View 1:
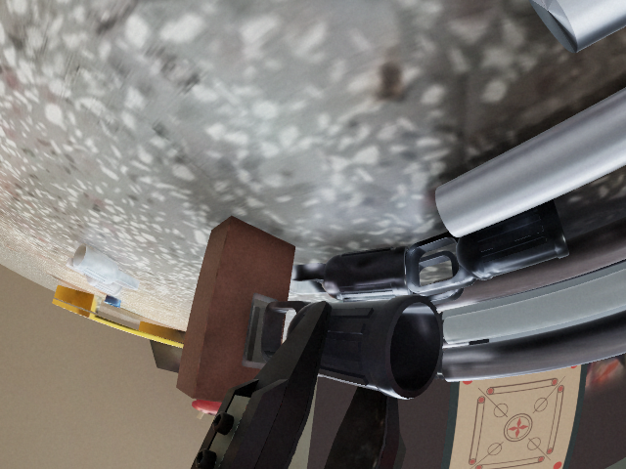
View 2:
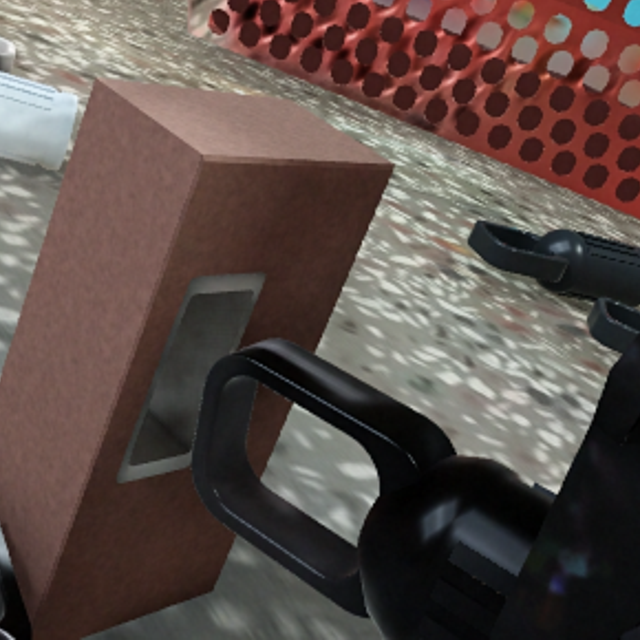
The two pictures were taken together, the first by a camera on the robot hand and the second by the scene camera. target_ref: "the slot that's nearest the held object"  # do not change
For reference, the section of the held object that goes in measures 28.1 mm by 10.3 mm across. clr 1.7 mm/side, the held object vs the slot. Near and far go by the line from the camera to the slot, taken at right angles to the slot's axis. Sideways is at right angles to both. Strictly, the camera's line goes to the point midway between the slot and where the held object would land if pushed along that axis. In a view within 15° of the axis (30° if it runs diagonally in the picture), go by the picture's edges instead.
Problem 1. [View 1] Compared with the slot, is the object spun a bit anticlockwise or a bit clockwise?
anticlockwise
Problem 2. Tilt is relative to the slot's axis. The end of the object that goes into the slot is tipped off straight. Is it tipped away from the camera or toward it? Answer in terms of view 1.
away
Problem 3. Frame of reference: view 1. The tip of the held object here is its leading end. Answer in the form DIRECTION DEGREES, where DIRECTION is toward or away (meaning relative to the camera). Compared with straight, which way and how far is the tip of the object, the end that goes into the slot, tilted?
away 7
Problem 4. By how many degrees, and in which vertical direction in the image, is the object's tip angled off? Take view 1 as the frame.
6° up
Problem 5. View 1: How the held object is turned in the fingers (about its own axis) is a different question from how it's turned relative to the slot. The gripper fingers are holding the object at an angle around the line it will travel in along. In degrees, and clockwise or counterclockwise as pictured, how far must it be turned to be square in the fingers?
27 degrees, clockwise
